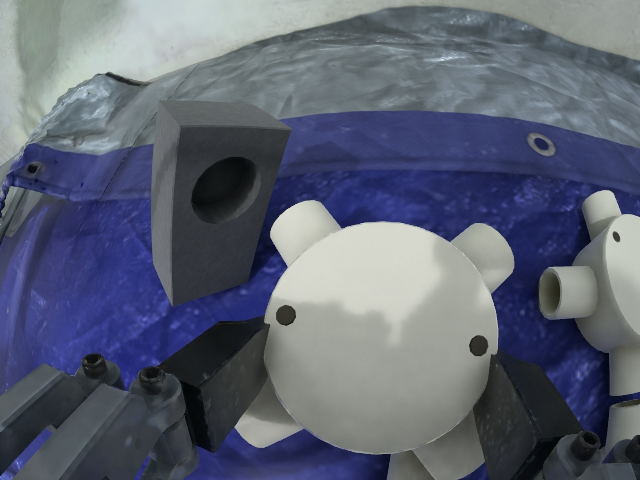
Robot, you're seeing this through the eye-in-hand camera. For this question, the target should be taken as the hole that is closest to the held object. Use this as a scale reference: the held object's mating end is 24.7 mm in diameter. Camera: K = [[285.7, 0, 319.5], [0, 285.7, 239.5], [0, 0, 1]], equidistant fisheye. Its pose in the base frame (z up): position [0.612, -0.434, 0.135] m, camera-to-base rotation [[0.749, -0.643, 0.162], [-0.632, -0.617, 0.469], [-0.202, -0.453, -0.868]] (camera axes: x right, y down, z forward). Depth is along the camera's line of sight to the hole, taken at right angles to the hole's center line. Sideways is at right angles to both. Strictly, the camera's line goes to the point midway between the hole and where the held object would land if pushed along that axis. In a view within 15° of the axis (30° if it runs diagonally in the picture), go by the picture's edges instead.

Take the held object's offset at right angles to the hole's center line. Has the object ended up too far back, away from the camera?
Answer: Yes
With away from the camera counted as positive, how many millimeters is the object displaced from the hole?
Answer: 19.9 mm
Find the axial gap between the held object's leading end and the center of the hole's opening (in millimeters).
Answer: 18.9
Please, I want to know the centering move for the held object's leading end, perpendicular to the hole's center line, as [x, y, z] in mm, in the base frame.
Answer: [-13.8, 0.0, 18.5]
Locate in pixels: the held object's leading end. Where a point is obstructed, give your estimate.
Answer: (297, 222)
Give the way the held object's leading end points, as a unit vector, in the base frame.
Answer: [0.15, 0.99, 0.08]
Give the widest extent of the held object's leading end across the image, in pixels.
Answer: 62
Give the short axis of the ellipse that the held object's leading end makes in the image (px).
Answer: 32
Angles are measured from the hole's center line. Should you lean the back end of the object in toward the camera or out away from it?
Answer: toward
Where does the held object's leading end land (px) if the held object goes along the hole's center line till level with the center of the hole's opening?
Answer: (271, 197)
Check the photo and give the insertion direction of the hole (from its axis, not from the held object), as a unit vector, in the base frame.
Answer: [0.00, 1.00, 0.00]
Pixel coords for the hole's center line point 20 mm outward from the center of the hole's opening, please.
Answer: (253, 222)
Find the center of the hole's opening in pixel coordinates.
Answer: (227, 192)
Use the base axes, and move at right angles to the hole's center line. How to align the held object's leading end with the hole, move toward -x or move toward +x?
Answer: -x
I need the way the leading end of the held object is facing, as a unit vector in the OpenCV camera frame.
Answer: [-0.53, -0.74, 0.42]
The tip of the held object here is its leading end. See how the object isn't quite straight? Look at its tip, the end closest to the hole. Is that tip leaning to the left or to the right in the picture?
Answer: Right
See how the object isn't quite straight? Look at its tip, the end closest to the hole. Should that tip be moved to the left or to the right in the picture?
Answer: Left
